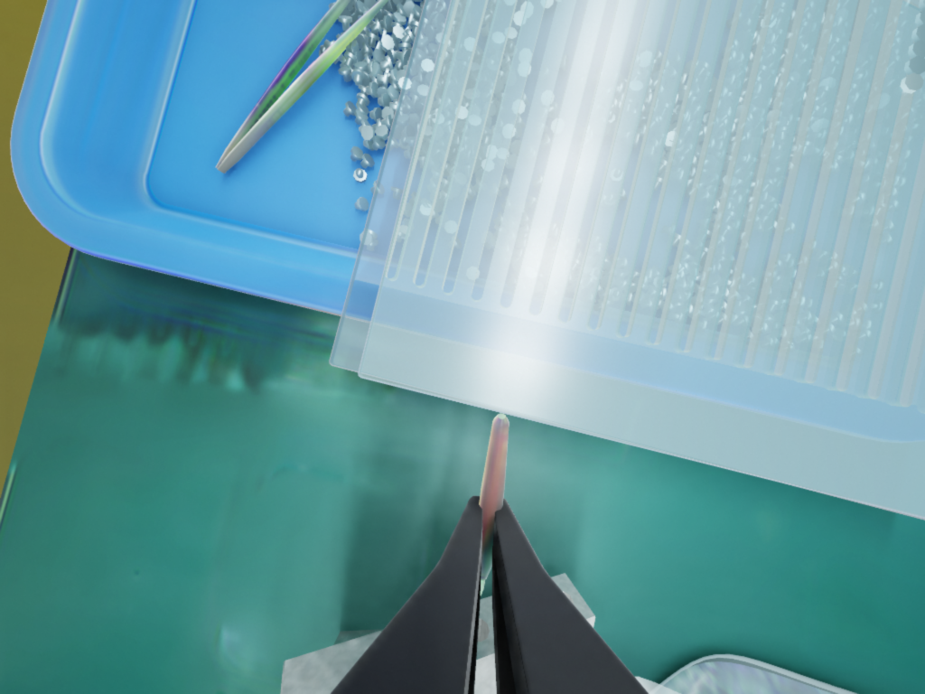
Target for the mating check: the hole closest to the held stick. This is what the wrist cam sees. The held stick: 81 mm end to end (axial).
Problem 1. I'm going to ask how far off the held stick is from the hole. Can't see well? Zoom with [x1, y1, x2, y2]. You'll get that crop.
[390, 484, 600, 694]
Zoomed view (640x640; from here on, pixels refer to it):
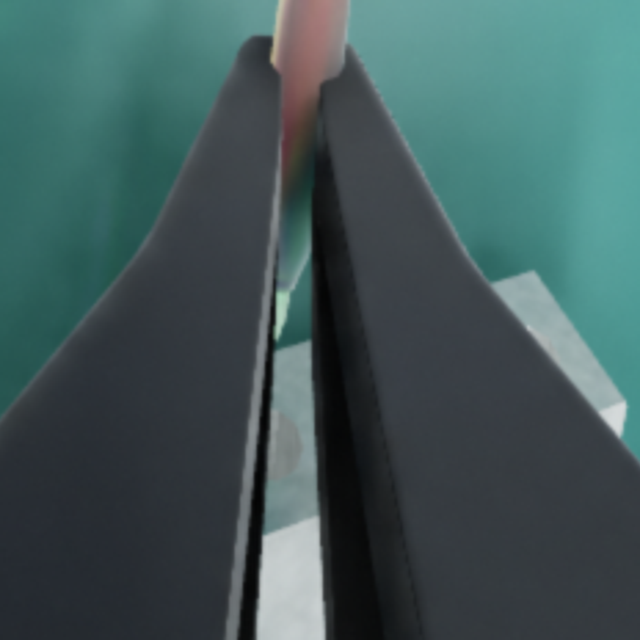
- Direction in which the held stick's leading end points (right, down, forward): [-0.03, 0.84, 0.55]
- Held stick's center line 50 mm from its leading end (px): (308, 62)

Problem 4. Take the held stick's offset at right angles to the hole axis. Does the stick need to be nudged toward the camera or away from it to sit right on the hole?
Toward it

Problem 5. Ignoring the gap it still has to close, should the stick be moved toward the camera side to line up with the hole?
Yes

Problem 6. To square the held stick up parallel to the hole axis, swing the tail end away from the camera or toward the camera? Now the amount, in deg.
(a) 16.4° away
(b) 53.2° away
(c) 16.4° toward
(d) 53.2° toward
a

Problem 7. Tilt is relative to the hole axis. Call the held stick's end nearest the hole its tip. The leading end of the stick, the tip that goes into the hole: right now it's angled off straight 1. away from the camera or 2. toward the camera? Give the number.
1
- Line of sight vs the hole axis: 35.7°
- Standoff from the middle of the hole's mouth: 11.6 mm
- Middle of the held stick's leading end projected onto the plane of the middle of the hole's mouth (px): (267, 414)
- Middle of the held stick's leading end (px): (273, 336)
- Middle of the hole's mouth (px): (267, 443)
